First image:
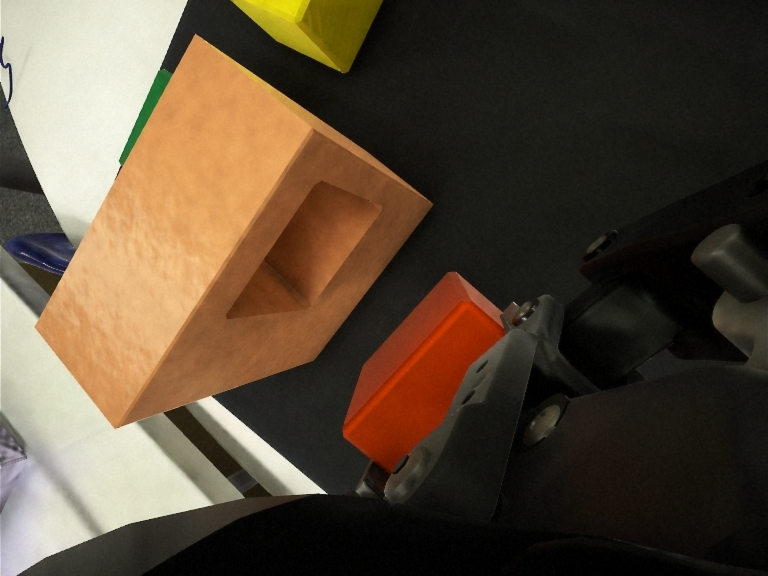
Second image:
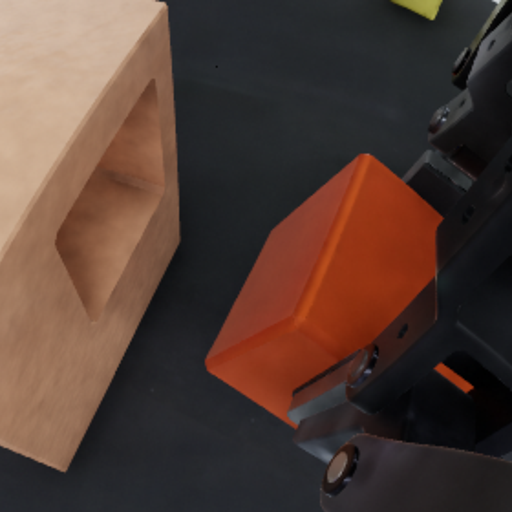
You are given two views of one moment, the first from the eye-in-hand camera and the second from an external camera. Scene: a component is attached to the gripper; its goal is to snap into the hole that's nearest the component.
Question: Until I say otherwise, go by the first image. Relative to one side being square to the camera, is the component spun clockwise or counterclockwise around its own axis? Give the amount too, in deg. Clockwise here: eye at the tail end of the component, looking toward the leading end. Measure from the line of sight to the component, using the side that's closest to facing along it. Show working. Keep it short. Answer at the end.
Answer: Across its leading end, its midline runs from [351, 394] to [456, 280]
Square to the camera, that would run from [350, 401] to [453, 278]
So it's rolled about 15° counterclockwise
So: counterclockwise, 15°

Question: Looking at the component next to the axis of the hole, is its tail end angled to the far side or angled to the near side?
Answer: far side

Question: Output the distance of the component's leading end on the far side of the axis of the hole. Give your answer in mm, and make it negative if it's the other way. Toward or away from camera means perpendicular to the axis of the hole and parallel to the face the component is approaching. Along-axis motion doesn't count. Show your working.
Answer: The first image: leading end at [402, 339], hole at [312, 256]
The second image: leading end at [279, 262], hole at [121, 209]
Let g be the gap along the axis, d the offset away from the first image's camera, and s the offset downward in the first image
s ≈ 0.3 mm
In the first image it looks 36.8 mm out along the axis: 0.91 g + 0.41 d = 36.8
In the second image it looks -1.4 mm across the axis (down is positive): 0.72 d + 0.69 s = -1.4
Solving: g = 41.4 mm, d = -2.2 mm
So: -2.2

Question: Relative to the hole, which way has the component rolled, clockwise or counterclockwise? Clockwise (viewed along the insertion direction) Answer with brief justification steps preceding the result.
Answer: Across its leading end, its midline runs from [351, 394] to [456, 280]
Matched to the hole, that would run from [352, 392] to [456, 281]
So it's rolled about 3° clockwise
So: clockwise
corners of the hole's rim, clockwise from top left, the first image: [318, 178], [384, 207], [309, 309], [222, 319]
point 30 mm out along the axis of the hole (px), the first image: [377, 315]
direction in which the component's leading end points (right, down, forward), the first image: [-0.76, -0.65, -0.07]
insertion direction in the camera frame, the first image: [-0.72, -0.64, 0.26]
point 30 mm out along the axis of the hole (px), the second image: [233, 250]
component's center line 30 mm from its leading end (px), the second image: [372, 333]
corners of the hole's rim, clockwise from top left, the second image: [154, 73], [165, 190], [93, 327], [52, 240]
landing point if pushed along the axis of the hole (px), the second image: [121, 203]
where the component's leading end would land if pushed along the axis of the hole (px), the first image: [310, 255]
